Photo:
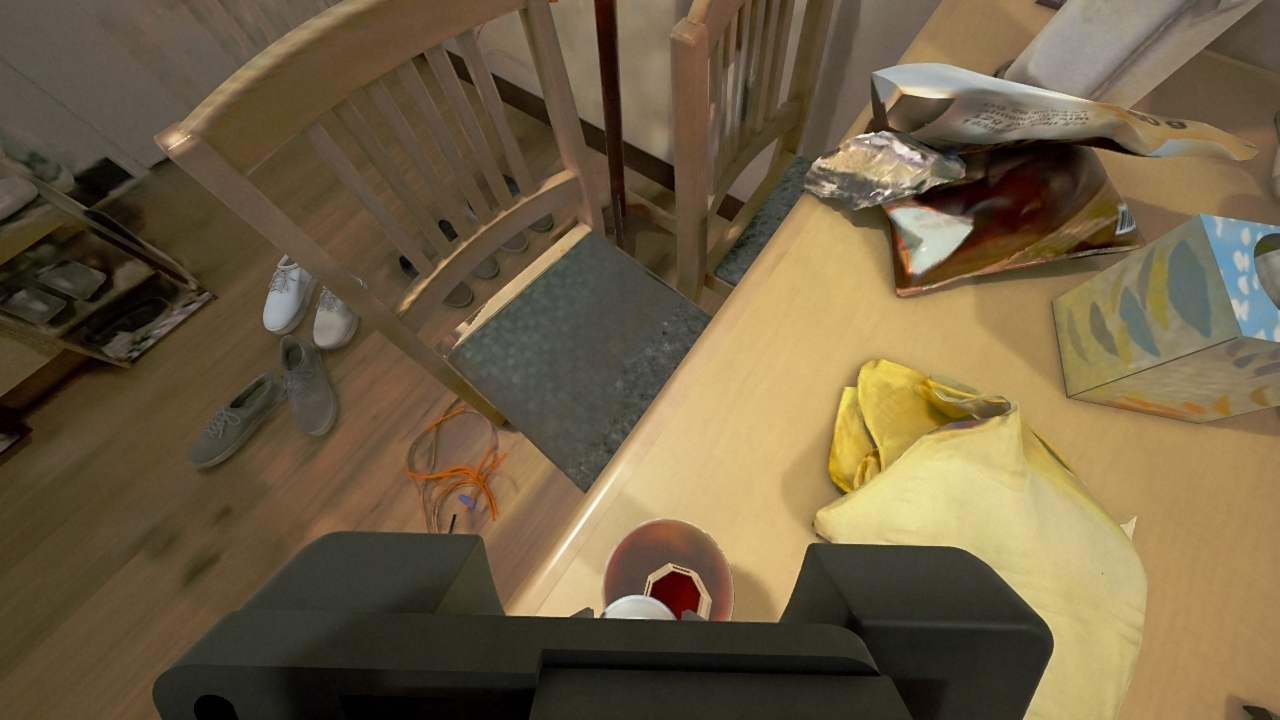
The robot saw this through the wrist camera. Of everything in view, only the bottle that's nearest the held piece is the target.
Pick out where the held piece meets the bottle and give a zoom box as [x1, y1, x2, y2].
[500, 480, 740, 720]
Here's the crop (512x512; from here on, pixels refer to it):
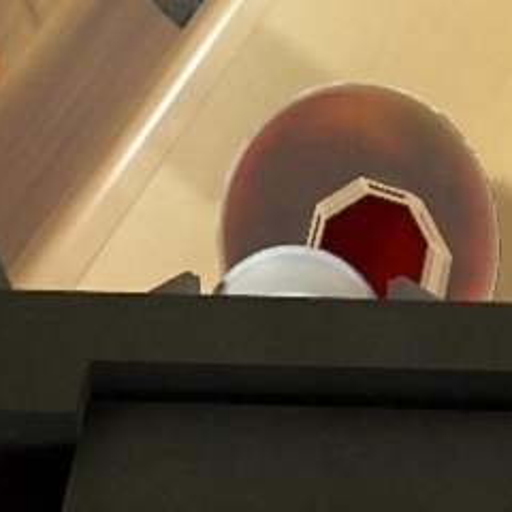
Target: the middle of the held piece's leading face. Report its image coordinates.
[292, 352]
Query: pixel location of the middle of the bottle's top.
[377, 265]
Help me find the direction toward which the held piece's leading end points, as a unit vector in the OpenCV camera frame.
[0.00, 0.25, 0.97]
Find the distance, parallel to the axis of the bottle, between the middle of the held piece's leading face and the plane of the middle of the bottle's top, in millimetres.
Can't tell exactly from nearly end-on: probably 0 to 15 mm. A side view would settle it.
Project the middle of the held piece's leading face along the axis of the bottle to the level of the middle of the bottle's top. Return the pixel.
[292, 344]
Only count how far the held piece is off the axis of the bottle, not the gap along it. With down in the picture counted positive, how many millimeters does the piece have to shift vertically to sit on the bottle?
-11.6 mm
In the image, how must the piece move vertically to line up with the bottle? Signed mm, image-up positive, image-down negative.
+11.6 mm
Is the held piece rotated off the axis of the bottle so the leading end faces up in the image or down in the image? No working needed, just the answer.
up
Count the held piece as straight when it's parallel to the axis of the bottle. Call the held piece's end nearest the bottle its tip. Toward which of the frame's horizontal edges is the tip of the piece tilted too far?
Toward the top edge
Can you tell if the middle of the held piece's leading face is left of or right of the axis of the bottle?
left
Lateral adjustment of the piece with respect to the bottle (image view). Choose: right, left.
Right
